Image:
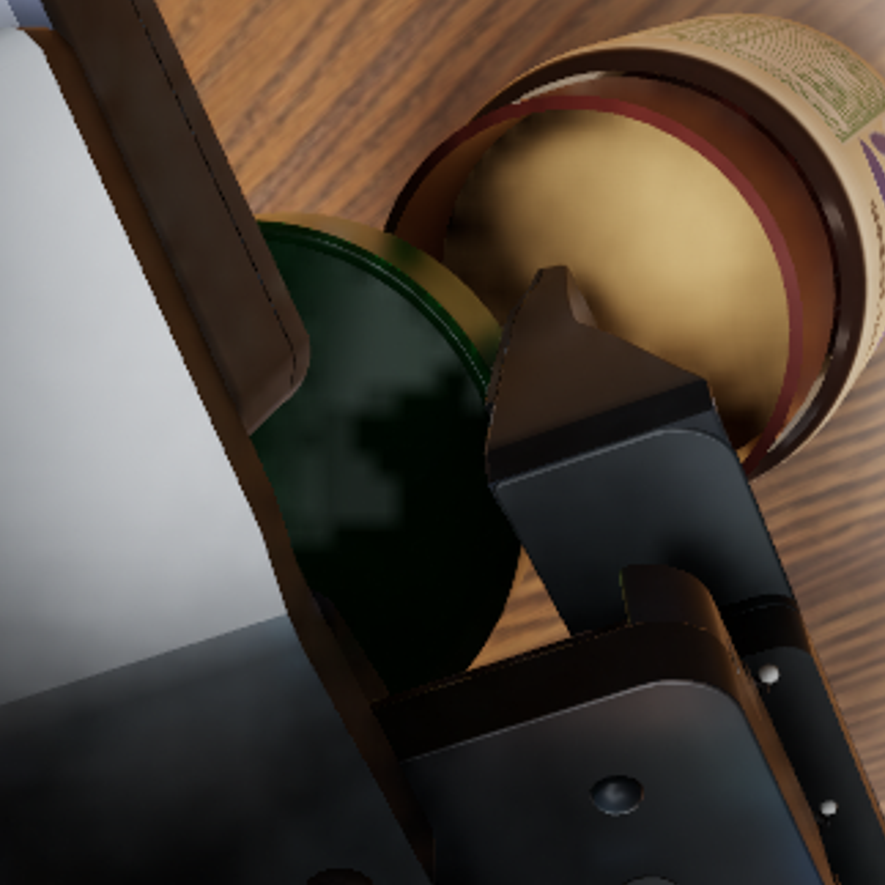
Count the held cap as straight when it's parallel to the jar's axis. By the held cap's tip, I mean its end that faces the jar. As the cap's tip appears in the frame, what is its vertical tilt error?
Tip tilted down

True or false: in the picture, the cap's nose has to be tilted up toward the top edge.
True

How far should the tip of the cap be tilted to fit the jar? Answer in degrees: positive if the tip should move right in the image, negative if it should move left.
+14.6°

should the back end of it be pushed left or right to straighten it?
left

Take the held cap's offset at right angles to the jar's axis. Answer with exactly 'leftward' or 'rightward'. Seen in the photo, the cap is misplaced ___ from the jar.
leftward

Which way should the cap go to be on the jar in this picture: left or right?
right

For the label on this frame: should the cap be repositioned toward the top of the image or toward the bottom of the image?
Top

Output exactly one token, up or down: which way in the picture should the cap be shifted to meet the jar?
up

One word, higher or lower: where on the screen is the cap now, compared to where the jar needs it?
lower
